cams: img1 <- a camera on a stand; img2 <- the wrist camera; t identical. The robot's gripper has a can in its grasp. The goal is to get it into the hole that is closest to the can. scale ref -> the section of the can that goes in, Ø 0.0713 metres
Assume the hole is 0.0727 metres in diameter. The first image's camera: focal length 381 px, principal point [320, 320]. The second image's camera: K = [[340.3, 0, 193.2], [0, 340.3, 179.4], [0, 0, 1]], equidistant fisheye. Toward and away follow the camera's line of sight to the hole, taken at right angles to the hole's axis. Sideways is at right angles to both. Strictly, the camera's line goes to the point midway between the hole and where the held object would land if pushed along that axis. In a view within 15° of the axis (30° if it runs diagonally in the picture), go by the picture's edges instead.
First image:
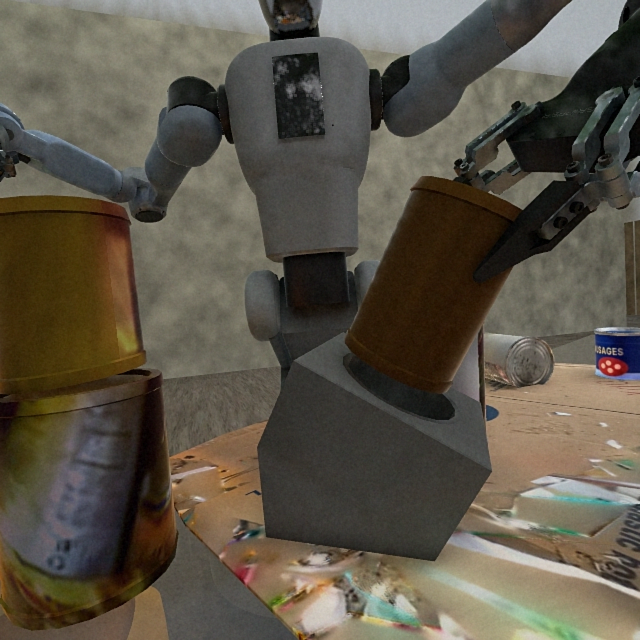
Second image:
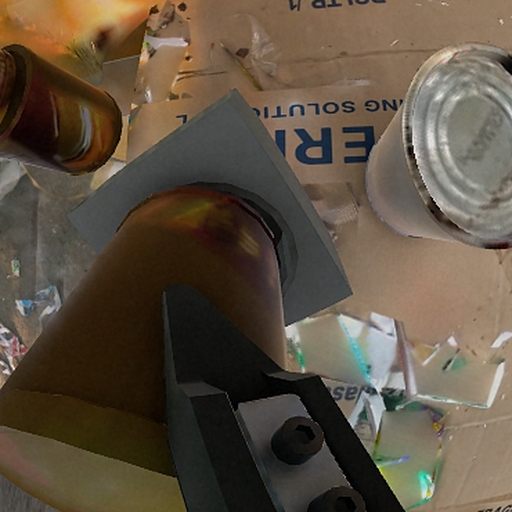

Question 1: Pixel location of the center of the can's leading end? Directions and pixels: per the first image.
[394, 363]
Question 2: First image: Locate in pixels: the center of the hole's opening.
[400, 384]
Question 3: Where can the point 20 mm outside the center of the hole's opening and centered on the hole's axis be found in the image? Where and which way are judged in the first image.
[414, 357]
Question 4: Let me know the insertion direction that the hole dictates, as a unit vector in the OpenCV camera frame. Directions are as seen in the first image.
[-0.38, 0.89, 0.26]
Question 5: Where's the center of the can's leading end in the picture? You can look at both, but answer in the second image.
[196, 260]
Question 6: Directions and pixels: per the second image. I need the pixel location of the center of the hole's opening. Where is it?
[212, 261]
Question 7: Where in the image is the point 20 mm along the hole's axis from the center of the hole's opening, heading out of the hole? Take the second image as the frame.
[207, 287]
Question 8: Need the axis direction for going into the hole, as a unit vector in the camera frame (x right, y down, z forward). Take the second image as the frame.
[0.16, -0.33, 0.93]
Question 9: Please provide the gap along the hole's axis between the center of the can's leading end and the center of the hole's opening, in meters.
0.0106
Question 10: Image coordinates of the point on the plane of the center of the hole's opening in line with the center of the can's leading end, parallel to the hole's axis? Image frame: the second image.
[200, 247]
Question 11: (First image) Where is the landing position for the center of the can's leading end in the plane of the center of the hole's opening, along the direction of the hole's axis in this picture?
[387, 377]
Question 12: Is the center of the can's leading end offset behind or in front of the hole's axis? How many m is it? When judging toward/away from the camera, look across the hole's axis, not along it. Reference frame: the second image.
0.0060 m in front
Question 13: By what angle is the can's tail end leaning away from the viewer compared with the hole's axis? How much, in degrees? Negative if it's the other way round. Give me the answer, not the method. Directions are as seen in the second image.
-1
